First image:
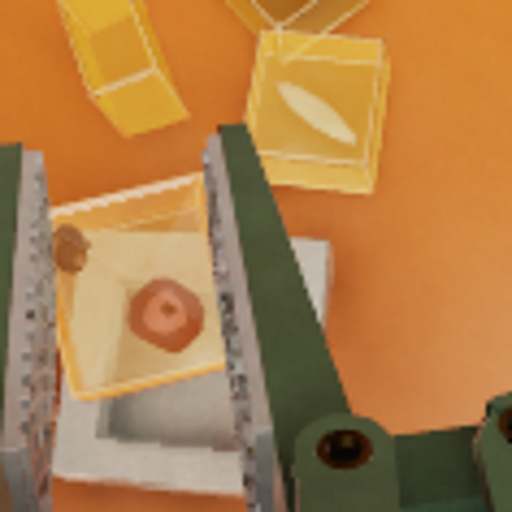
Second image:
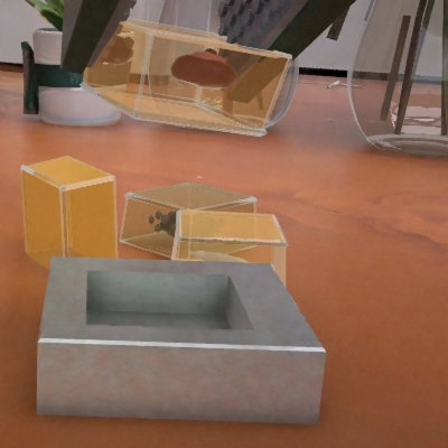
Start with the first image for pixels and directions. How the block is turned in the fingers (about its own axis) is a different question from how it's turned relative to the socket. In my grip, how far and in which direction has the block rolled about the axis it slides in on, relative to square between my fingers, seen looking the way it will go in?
9° counterclockwise
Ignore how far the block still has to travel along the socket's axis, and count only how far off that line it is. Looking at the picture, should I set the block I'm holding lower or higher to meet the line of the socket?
lower
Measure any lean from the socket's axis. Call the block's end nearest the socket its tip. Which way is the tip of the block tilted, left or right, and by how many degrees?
Left, 9 degrees
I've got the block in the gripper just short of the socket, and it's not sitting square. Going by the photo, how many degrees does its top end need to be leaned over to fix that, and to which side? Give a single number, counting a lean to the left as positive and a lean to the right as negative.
9°
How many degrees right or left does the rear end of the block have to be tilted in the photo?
9° left.
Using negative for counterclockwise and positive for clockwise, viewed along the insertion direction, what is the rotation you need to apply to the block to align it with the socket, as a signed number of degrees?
+20°
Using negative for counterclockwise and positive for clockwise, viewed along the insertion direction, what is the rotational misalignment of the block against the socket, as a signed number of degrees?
-20°
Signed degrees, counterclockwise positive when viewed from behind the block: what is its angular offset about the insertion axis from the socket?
+20
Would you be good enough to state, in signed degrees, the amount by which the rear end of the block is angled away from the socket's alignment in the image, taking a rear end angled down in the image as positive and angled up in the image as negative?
+2°
